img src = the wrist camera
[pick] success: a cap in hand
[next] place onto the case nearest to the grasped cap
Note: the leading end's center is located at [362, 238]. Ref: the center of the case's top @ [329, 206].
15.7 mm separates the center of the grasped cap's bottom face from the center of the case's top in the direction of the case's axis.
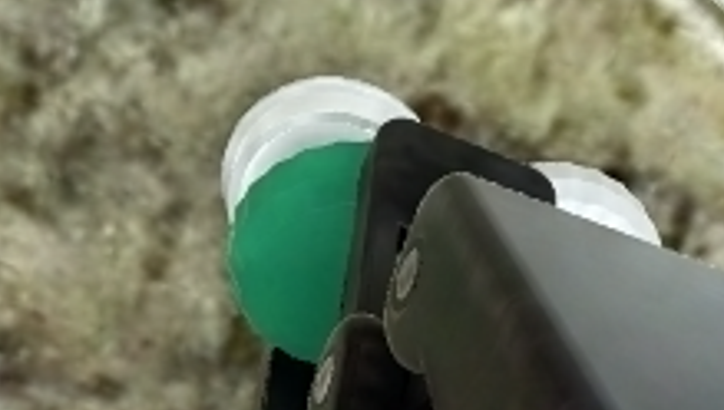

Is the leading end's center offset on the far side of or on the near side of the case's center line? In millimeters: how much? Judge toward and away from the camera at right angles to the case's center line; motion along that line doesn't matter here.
near side, 3.4 mm
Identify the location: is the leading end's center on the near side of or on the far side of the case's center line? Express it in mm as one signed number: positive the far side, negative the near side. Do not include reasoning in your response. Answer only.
-3.4
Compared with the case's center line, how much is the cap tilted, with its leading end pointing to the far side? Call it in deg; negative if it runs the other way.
-18
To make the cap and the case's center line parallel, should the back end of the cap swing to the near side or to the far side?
near side
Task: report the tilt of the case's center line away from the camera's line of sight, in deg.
25 degrees
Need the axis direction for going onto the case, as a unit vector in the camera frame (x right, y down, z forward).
[-0.01, -0.46, 0.89]
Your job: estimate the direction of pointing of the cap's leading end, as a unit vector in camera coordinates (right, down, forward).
[-0.04, -0.72, 0.70]
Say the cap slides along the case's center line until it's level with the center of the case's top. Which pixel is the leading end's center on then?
[363, 185]
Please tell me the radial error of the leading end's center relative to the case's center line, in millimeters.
5.5 mm
